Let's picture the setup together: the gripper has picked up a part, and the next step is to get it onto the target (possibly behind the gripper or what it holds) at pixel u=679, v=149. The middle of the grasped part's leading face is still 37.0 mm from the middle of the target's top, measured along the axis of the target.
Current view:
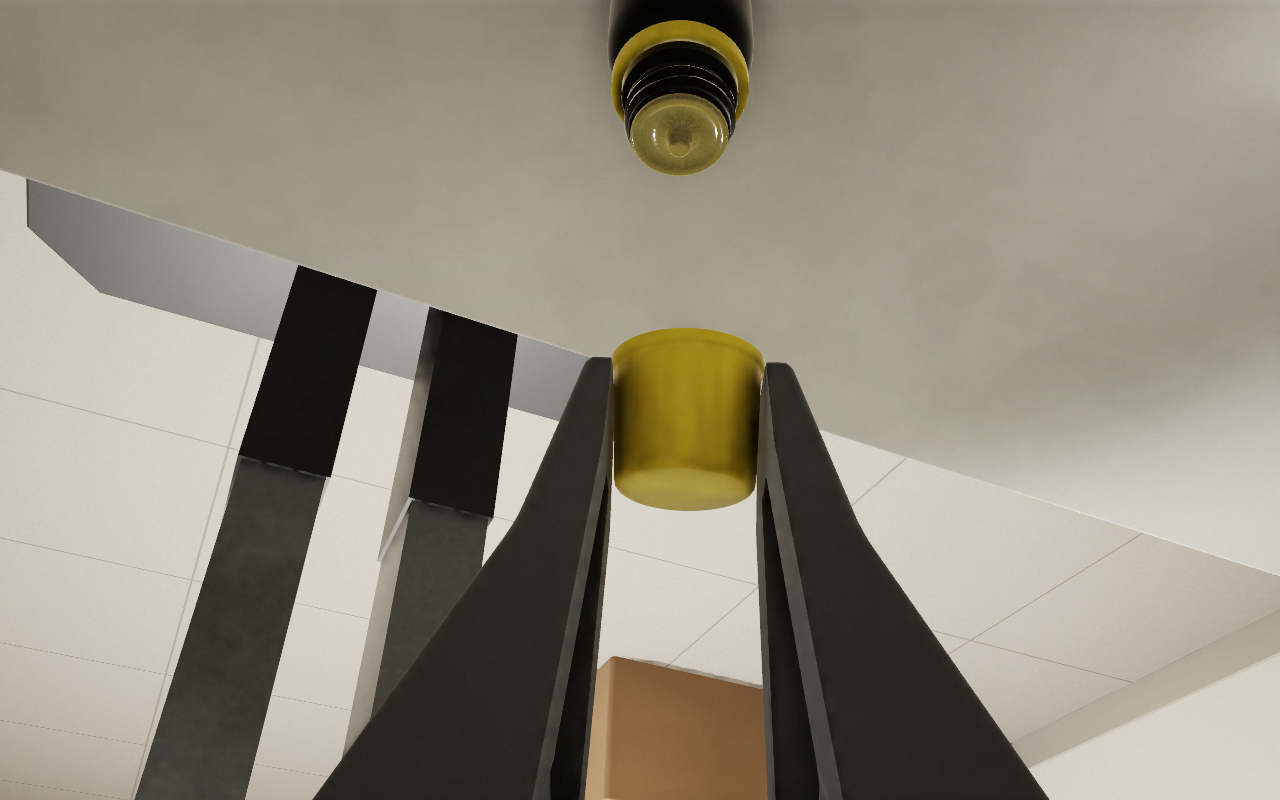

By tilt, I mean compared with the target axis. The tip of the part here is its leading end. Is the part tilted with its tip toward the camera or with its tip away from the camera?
It's tilted 14° with its tip toward the camera.
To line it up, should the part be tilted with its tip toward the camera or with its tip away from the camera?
Tilt it 14° with its tip away from the camera.
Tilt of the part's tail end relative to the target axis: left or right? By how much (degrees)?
left, 1°
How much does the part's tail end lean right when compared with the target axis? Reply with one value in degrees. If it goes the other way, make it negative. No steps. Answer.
-1
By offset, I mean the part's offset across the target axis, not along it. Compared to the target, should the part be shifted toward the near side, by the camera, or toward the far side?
Toward the near side, 8.2 mm.
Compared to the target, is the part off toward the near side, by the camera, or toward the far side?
Toward the far side, 8.2 mm.
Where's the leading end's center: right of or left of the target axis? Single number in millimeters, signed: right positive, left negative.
+1.5
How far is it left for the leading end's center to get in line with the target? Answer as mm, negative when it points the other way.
+1.5
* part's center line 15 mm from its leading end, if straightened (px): (687, 449)
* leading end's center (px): (687, 363)
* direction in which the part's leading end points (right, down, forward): [0.04, -0.91, 0.41]
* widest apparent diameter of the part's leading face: 154 px
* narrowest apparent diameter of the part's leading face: 68 px
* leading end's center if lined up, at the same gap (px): (677, 324)
